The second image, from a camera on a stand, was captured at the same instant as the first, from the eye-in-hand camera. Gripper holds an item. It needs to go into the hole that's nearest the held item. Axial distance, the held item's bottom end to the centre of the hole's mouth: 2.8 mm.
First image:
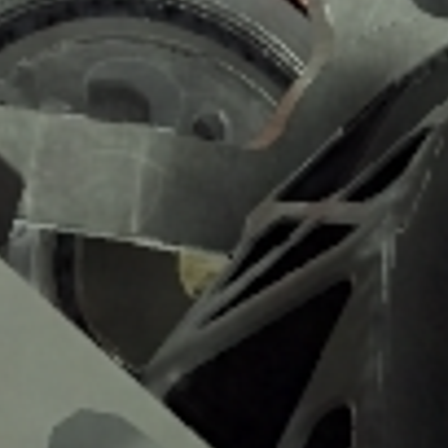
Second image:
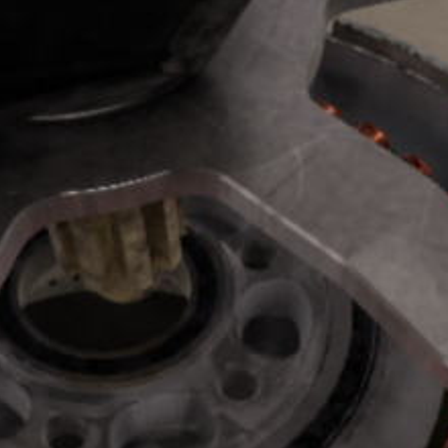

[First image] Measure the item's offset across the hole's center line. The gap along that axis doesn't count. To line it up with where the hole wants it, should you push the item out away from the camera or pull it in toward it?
Pull in

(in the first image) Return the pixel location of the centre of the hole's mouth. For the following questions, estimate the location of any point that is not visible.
(165, 276)

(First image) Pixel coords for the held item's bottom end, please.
(210, 265)

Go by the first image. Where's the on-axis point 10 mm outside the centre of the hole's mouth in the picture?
(236, 250)

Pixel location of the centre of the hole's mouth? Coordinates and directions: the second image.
(104, 283)

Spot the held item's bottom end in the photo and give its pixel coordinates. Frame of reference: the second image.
(126, 273)

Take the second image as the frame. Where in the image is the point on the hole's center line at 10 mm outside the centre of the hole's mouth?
(99, 199)

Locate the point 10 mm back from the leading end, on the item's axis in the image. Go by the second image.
(111, 196)

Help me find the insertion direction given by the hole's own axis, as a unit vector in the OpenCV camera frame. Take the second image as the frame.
[0.01, 0.83, 0.55]

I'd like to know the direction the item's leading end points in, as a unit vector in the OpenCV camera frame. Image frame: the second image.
[0.10, 0.76, 0.65]

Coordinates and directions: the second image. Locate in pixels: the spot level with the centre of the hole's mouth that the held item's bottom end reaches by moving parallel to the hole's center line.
(127, 294)

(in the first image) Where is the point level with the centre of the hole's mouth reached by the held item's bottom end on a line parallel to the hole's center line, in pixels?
(191, 272)

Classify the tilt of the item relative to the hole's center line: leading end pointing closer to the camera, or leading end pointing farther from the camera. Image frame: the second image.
farther

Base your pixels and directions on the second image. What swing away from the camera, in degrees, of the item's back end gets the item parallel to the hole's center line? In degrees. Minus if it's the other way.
7

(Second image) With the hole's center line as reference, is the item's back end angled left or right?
left

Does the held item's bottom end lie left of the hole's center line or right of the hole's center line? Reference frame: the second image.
right

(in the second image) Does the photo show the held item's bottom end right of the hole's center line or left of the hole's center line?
right
